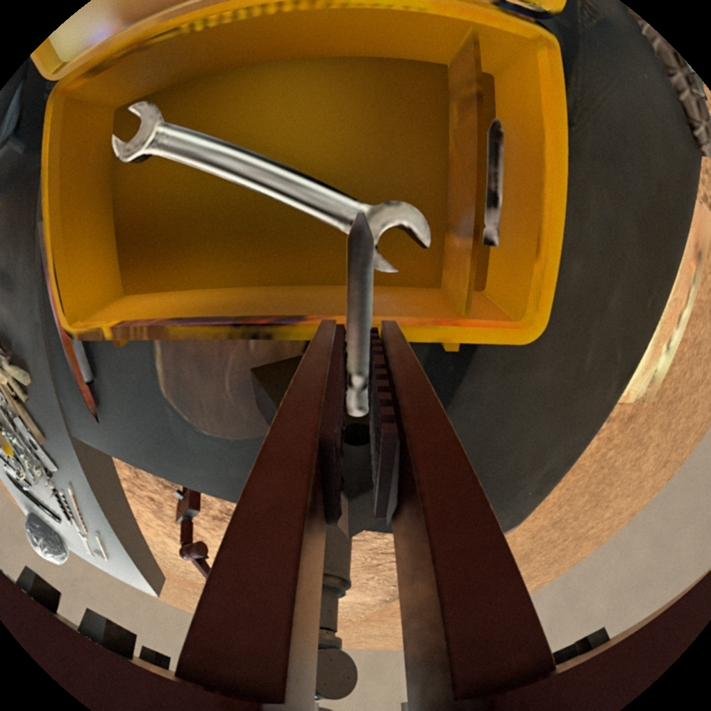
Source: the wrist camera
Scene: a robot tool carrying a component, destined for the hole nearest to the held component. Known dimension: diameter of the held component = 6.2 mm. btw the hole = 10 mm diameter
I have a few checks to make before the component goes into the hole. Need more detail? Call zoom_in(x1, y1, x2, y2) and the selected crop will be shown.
zoom_in(220, 330, 380, 490)
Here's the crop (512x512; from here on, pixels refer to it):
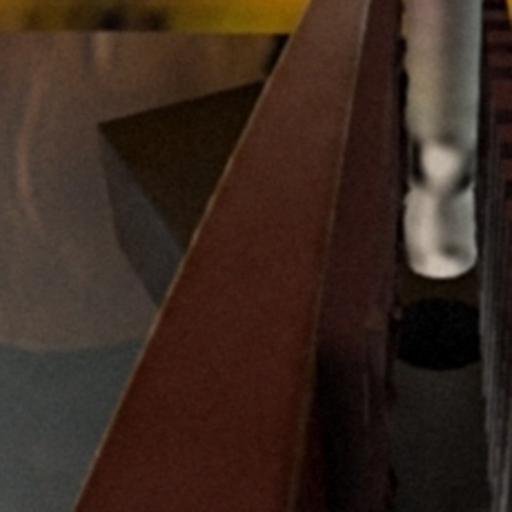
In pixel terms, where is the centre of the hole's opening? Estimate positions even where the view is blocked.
(439, 333)
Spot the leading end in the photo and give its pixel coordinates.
(440, 258)
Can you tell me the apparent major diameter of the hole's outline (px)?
112
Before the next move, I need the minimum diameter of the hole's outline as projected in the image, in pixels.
72
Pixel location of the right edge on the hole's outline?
(496, 333)
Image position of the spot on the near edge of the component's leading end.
(439, 279)
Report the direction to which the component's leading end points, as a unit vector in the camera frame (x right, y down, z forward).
[-0.01, 0.90, 0.43]
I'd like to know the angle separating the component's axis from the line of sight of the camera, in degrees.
54
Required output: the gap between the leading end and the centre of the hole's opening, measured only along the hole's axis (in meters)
0.0052
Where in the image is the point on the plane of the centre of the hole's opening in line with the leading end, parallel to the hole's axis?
(439, 303)
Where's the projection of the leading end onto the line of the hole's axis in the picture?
(439, 287)
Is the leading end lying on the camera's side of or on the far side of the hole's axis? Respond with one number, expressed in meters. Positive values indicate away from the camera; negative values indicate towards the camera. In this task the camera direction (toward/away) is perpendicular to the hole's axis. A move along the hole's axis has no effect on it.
+0.0042
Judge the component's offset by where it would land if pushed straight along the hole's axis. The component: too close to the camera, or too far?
Too far
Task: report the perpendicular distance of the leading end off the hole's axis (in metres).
0.0042
